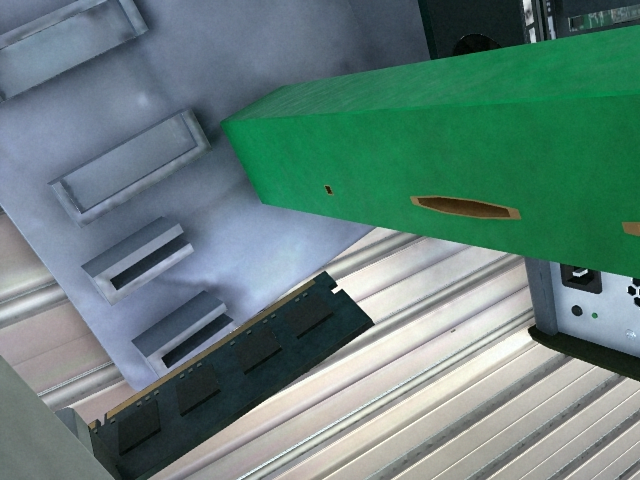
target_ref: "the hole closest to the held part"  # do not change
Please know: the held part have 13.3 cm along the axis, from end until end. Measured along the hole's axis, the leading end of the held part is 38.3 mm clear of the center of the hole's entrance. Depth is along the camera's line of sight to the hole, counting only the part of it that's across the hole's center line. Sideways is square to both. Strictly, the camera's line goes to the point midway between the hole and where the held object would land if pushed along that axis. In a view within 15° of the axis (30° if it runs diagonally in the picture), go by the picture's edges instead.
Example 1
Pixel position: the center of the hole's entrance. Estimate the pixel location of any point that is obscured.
(459, 206)
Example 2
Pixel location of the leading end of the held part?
(347, 294)
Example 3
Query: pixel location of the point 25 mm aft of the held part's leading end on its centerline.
(251, 357)
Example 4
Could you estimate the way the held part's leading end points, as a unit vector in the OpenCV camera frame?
[0.83, -0.54, 0.11]
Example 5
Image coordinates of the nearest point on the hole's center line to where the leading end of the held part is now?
(343, 295)
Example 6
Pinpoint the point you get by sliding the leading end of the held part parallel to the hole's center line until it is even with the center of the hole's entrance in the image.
(465, 204)
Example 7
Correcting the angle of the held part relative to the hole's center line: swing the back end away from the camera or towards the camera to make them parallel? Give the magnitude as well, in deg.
towards, 14°
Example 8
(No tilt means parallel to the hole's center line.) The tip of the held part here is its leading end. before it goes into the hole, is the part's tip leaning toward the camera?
yes
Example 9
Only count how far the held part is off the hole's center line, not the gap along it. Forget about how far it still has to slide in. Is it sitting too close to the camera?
Yes
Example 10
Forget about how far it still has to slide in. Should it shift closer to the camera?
No
